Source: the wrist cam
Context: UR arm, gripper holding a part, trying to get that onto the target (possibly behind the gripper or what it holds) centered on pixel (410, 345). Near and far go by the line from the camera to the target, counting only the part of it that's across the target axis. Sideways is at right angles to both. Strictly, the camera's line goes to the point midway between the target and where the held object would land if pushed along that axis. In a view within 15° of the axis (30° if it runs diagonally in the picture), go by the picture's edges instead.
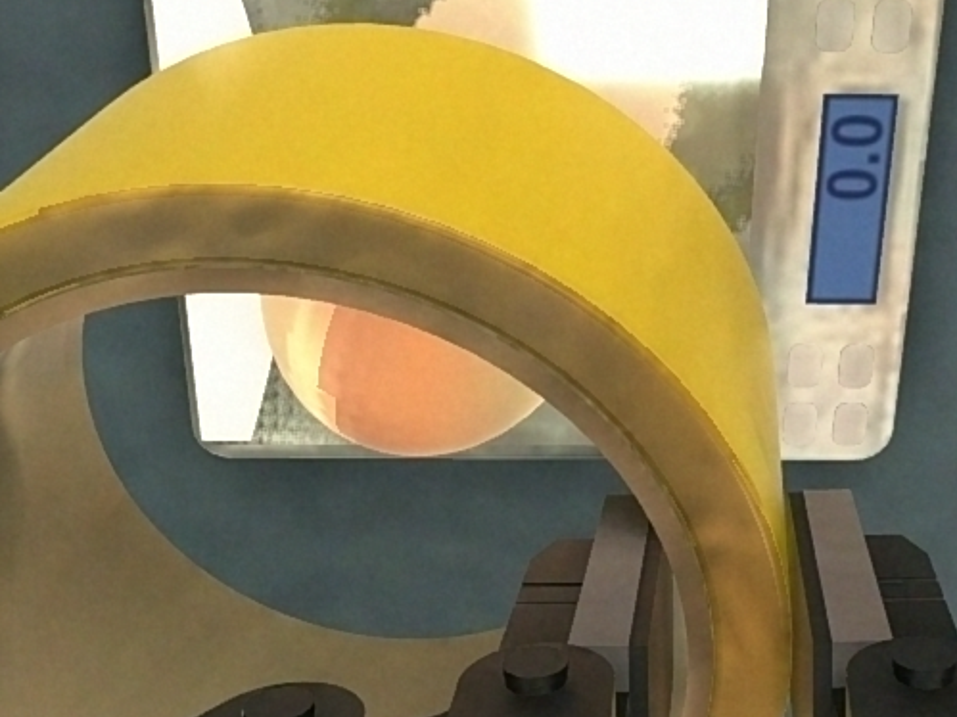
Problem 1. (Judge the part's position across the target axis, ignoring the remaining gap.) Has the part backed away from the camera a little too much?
Yes

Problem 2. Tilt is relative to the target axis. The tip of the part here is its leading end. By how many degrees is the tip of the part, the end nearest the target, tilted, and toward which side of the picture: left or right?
2° to the right

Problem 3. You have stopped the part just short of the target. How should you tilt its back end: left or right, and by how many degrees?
Right, 2°
